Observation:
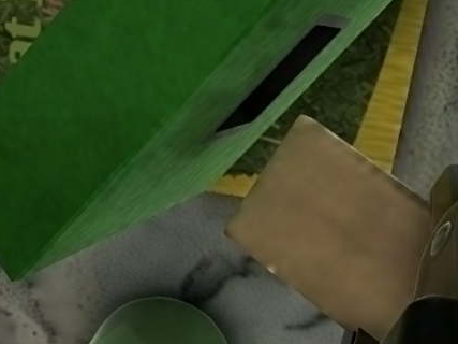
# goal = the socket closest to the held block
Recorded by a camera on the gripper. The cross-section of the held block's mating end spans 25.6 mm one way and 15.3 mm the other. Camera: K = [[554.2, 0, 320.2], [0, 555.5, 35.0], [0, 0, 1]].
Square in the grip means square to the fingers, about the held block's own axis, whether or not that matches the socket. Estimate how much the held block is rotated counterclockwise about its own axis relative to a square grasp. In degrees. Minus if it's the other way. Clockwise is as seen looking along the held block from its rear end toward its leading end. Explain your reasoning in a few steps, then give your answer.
Across its leading end, its midline runs from x=231, y=227 to x=305, y=114
Square in the fingers, that would run from x=236, y=223 to x=302, y=114
So it's rolled about 15° clockwise
Final answer: -15
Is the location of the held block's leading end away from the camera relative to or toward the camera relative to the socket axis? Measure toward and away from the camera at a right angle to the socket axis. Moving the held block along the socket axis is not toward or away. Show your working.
Leading end at x=269, y=170, socket at x=281, y=78
Gap along the axis ≈ 12.6 mm
Pushed straight in, it lands at x=226, y=121
Its miss has a component of 4.7 px toward the camera
Scale that way ≈ 1.11 px/mm
Offset = 4.7 / 1.11 = 4.2 mm
Final answer: toward
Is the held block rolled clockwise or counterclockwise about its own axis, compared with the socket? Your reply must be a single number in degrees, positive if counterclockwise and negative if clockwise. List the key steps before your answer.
Across its leading end, its midline runs from x=231, y=227 to x=305, y=114
Matched to the socket, that would run from x=236, y=223 to x=302, y=114
So it's rolled about 14° clockwise
Final answer: -14
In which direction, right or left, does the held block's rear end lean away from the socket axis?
right
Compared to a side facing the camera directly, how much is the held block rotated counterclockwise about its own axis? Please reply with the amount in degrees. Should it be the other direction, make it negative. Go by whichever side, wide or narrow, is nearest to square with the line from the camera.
7
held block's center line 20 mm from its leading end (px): x=358, y=233
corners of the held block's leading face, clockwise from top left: x=300, y=111, x=310, y=116, x=240, y=222, x=220, y=233
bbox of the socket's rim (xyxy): [212, 23, 342, 133]
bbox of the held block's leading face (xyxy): [220, 111, 310, 233]
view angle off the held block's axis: 82°
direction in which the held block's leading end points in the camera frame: [-0.83, -0.53, 0.19]
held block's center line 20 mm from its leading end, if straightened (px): x=341, y=253
